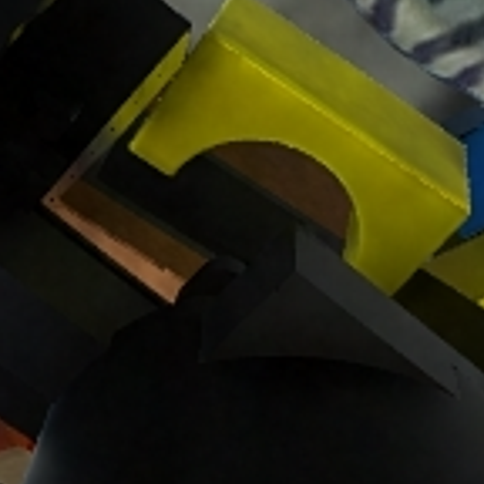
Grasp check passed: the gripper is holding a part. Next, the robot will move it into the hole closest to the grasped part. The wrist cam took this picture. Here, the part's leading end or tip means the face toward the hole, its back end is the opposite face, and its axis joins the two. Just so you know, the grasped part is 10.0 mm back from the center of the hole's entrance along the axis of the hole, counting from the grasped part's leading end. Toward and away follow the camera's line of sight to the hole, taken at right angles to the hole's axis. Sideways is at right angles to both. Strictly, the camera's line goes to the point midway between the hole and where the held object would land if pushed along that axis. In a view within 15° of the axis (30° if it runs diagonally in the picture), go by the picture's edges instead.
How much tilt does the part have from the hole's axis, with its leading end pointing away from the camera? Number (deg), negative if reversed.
0.7
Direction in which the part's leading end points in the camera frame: [-0.55, 0.70, 0.45]
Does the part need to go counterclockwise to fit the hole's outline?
Yes
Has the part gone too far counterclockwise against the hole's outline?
No
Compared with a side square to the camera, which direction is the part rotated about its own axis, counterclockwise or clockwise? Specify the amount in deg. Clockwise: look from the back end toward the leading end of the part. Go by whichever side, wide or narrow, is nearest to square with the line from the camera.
11.7° counterclockwise
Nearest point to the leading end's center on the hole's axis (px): [261, 188]
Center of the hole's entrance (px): [235, 219]
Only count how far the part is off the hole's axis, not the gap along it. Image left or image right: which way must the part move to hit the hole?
Image left
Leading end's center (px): [266, 198]
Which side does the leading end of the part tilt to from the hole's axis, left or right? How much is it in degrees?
1.3° right
